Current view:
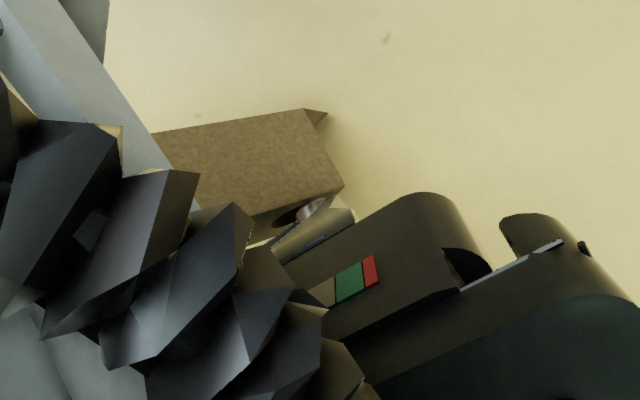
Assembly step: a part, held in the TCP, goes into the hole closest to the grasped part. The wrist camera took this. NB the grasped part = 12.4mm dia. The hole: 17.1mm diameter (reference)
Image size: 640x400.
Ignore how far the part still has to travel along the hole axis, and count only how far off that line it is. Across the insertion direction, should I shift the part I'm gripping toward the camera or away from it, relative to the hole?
I should shift it away from the camera.

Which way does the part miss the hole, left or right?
right

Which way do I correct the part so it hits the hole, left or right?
left

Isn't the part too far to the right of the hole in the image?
Yes
